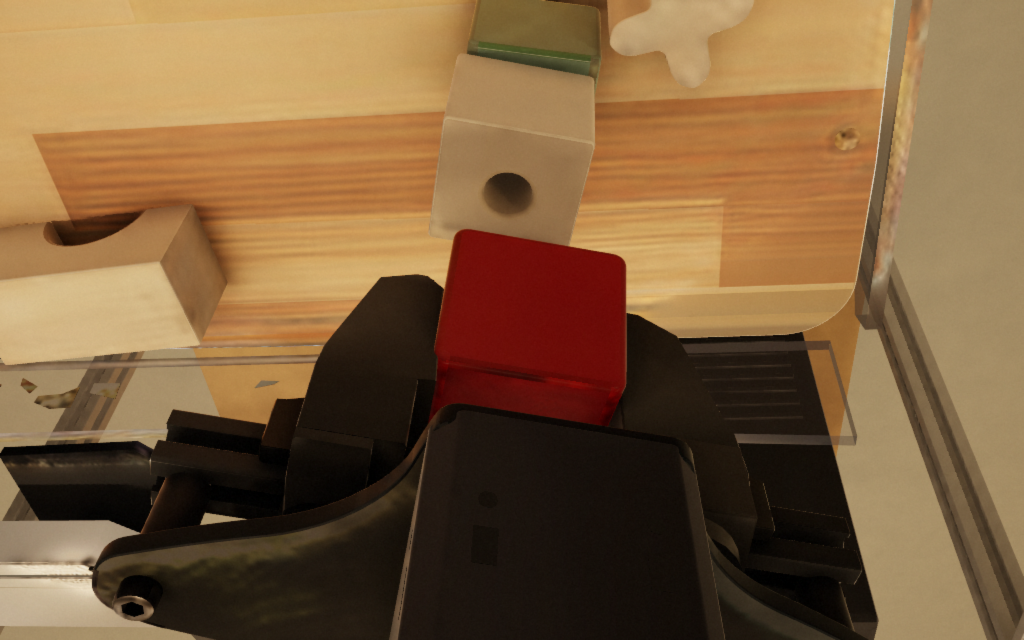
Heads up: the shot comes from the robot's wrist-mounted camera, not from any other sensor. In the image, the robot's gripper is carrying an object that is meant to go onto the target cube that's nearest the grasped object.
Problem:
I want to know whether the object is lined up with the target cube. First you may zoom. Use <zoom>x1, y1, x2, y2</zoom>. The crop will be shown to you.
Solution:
<zoom>290, 60, 720, 490</zoom>
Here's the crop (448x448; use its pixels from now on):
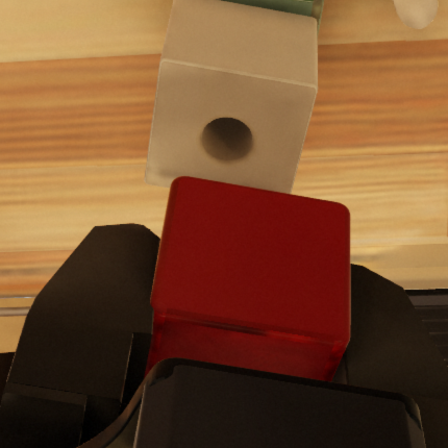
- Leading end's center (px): (246, 247)
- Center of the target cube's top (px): (227, 138)
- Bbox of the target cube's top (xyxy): [142, 58, 319, 210]
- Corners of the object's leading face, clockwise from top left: (174, 169), (351, 201), (308, 314), (152, 288)
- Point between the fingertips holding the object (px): (236, 293)
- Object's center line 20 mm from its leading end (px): (237, 340)
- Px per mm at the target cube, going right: 5.1
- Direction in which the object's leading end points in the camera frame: [0.07, -0.75, 0.66]
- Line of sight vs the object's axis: 48°
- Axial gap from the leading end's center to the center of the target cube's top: 33.6 mm
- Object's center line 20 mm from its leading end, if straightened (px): (240, 327)
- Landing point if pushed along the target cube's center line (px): (253, 140)
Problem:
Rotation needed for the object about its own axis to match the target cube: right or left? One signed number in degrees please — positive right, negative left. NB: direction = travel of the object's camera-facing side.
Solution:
-1
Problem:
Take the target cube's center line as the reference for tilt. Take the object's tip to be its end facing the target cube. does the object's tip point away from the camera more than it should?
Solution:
no
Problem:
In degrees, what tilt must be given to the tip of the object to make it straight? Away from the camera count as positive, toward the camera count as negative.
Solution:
+9°
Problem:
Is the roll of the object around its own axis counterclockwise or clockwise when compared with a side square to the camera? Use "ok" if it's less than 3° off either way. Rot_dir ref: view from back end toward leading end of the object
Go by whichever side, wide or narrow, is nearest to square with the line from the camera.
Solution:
Clockwise
